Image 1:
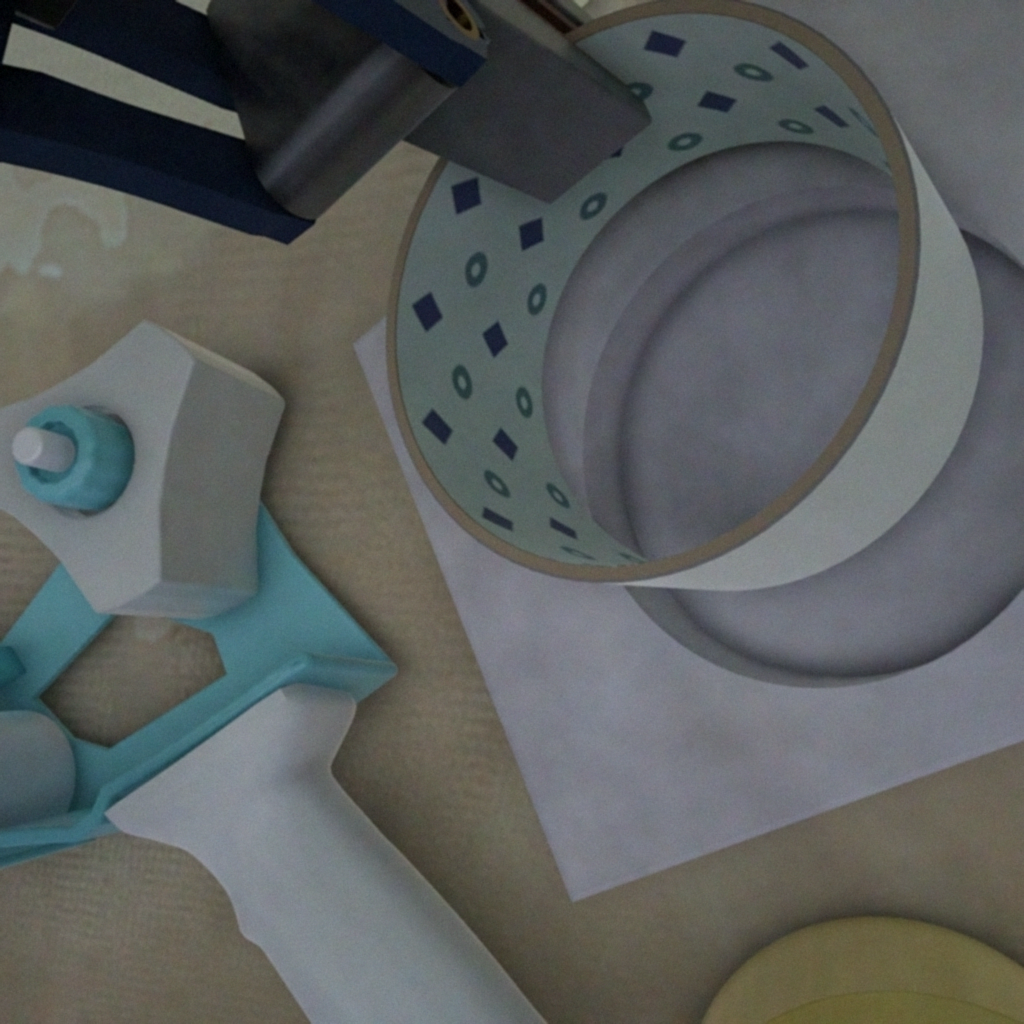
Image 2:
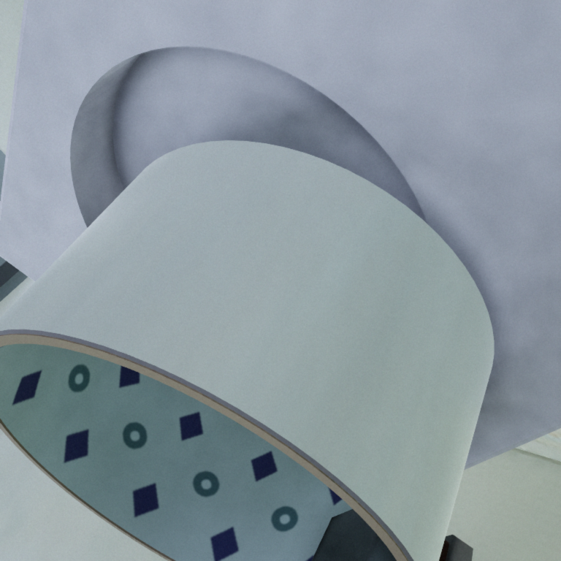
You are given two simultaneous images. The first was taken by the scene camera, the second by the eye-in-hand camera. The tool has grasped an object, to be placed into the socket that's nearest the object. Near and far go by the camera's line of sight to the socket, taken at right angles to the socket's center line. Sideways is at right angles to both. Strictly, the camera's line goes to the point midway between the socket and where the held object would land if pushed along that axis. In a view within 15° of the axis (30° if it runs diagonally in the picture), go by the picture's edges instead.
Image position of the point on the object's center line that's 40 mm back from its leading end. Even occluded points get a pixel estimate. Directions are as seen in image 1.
(622, 297)
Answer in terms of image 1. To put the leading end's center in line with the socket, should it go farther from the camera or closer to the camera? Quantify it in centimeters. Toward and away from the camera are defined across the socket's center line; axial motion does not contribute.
closer, 1.36 cm
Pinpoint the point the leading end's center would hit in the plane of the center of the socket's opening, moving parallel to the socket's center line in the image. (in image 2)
(303, 290)
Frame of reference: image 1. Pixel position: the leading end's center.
(729, 358)
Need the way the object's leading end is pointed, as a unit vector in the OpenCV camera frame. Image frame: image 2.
[0.42, -0.68, 0.61]
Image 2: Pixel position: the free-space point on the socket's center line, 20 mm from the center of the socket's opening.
(187, 310)
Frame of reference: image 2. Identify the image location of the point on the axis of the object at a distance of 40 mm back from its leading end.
(192, 480)
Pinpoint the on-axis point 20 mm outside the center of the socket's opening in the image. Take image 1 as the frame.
(751, 427)
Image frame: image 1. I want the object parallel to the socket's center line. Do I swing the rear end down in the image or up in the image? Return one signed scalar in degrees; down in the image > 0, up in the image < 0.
+4
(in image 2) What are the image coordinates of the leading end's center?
(290, 310)
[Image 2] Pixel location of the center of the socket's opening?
(237, 249)
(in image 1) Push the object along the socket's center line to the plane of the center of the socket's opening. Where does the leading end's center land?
(743, 363)
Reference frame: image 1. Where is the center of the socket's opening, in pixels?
(796, 437)
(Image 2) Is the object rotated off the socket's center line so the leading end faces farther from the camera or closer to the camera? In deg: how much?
closer, 3°
